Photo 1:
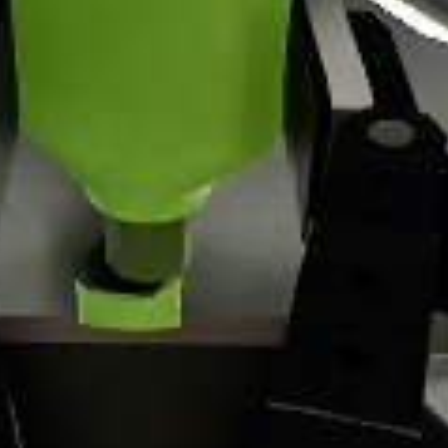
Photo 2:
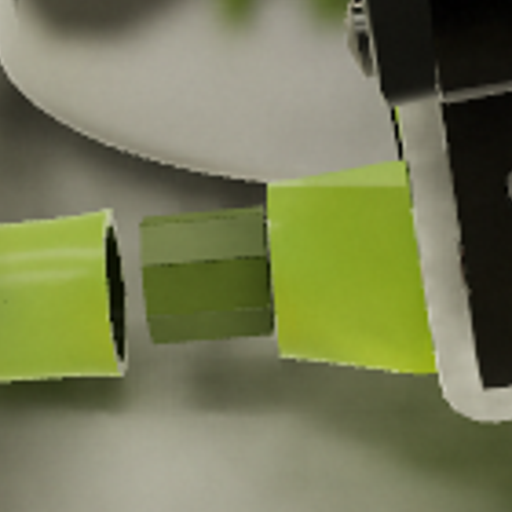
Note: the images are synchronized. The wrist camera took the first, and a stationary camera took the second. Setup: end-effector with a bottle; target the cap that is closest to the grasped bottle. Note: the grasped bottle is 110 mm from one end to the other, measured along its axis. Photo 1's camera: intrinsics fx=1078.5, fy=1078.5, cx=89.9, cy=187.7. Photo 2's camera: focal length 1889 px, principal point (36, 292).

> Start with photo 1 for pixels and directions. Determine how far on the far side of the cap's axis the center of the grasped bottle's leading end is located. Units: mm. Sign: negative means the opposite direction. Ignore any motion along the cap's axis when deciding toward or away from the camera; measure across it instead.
-3
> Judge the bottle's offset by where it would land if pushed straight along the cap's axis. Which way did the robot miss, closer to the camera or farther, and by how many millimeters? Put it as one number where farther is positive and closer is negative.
-3 mm
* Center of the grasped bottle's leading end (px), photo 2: (148, 280)
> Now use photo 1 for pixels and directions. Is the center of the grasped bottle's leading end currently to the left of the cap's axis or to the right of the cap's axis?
Right
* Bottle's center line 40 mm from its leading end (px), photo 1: (147, 45)
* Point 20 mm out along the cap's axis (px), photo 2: (289, 277)
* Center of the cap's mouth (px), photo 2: (115, 293)
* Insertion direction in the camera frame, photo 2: [-0.98, 0.09, 0.16]
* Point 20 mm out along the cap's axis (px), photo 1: (126, 169)
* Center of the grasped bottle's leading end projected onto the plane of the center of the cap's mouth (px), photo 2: (110, 283)
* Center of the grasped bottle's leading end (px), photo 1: (148, 256)
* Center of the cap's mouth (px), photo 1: (128, 263)
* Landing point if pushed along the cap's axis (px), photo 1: (148, 275)
